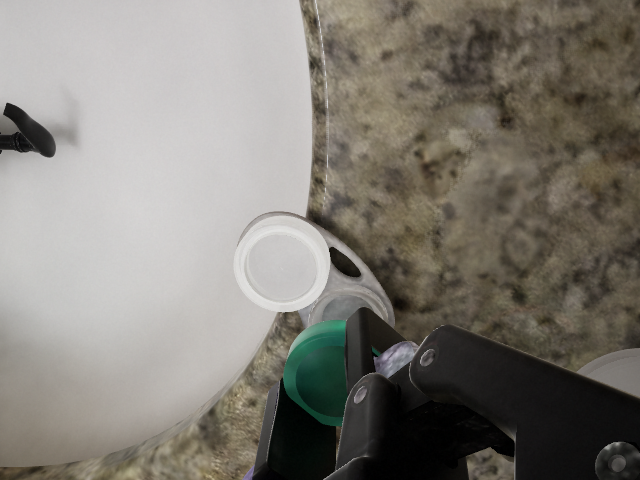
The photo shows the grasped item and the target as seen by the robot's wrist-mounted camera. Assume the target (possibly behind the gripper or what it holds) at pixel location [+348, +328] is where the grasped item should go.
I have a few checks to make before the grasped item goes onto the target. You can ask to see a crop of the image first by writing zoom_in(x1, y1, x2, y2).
zoom_in(250, 250, 430, 430)
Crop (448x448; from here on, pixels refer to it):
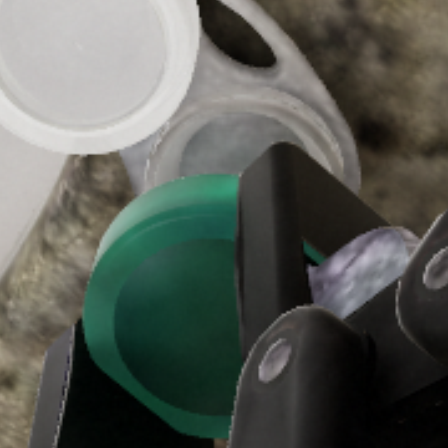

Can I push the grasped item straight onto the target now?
No. Move the grasped item 2 mm right and 2 mm to the near side. Then guide it straight on.

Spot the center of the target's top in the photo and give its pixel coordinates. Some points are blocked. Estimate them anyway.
[244, 196]

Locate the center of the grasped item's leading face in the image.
[220, 287]

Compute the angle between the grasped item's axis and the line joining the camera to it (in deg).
31

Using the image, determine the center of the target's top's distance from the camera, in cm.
18.8 cm

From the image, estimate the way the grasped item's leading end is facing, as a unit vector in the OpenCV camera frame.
[0.09, -0.32, 0.94]

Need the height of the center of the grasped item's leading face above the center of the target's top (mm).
20

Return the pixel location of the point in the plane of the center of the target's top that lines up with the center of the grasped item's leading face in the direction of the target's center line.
[228, 207]

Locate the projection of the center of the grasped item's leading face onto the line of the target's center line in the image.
[237, 274]

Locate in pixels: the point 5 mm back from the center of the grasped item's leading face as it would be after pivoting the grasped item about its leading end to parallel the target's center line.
[217, 309]

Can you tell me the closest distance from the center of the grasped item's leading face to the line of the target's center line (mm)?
3
